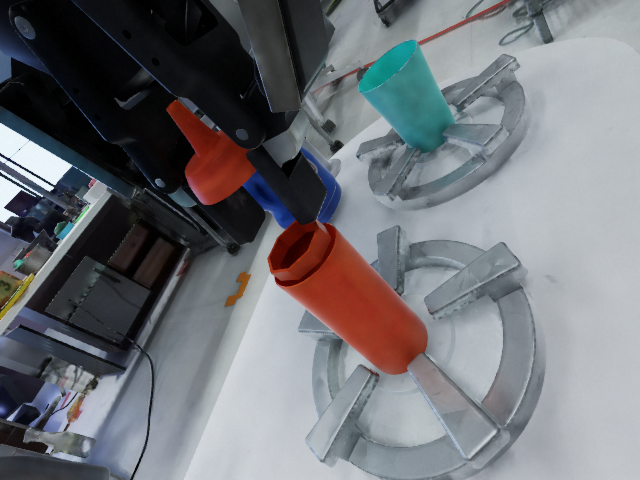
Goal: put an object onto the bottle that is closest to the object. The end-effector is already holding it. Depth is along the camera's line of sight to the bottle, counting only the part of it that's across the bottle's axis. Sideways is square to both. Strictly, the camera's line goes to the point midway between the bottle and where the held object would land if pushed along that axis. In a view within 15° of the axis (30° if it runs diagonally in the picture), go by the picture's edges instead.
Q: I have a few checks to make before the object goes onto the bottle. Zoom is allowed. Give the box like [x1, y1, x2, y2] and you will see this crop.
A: [110, 40, 400, 330]
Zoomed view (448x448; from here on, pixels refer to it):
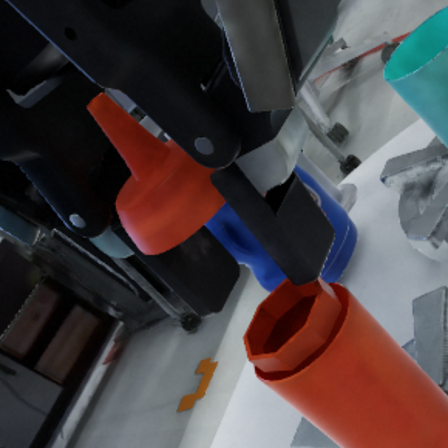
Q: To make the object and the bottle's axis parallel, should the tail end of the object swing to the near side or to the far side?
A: far side
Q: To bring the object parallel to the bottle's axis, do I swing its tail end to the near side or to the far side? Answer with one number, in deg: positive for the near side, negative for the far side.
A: -4
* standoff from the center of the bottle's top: 33 mm
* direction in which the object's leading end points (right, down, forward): [0.58, 0.58, 0.57]
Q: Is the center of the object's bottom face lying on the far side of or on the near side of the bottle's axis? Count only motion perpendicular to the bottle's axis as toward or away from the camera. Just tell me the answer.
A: far side
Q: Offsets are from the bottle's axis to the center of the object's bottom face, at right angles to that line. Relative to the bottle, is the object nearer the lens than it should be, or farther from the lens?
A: Farther
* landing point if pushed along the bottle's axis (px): (281, 280)
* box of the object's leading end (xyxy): [143, 154, 244, 256]
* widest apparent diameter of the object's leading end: 137 px
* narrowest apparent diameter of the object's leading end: 44 px
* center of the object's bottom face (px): (192, 204)
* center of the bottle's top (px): (281, 314)
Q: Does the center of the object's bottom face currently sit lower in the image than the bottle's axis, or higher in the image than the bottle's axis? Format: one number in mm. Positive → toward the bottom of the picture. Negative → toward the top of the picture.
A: -7
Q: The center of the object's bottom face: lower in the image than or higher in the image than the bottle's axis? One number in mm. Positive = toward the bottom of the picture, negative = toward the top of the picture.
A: -7
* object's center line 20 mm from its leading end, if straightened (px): (127, 148)
